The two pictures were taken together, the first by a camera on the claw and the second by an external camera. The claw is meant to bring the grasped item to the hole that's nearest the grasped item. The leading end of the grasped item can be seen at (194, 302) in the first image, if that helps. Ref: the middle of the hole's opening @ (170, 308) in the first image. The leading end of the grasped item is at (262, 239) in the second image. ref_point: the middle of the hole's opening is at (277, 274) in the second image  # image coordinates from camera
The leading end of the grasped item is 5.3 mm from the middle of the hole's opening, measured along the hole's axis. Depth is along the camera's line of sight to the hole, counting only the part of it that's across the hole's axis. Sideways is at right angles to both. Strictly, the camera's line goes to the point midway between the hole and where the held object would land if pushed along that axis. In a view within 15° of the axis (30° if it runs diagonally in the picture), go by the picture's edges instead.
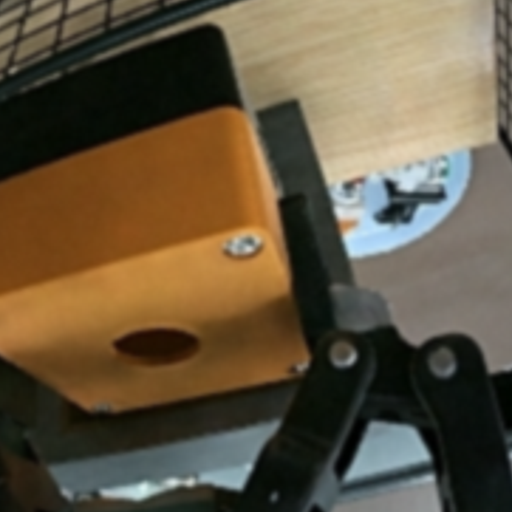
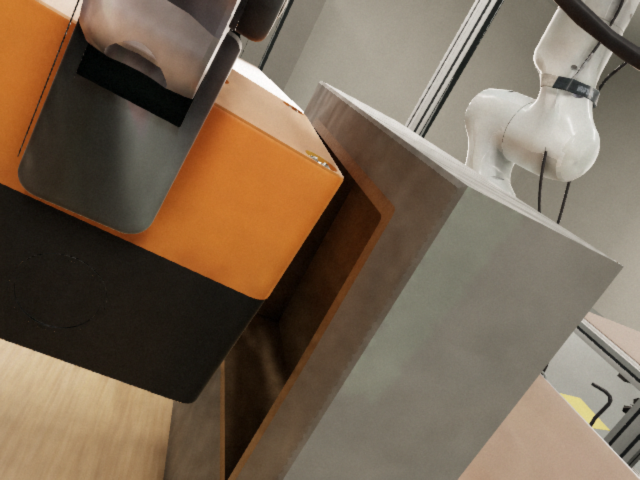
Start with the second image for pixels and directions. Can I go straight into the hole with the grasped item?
Not yet. Tilt the grasped item's rear end 5° down in the image, pivoting on its leading end. Shift the grasped item 7.4 mm down in the image and 8.2 mm toward the camera. Then slide it straight in.
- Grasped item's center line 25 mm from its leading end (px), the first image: (166, 263)
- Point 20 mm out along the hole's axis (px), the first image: (145, 277)
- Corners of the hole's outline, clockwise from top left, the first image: (74, 259), (264, 200), (299, 374), (68, 426)
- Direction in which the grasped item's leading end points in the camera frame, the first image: [0.36, 0.43, 0.83]
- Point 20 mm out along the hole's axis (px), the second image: (205, 247)
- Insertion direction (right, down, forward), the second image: [0.87, 0.36, 0.33]
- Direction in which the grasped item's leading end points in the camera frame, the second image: [0.83, 0.44, 0.33]
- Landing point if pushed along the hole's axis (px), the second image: (279, 246)
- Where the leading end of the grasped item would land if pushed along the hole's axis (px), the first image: (200, 310)
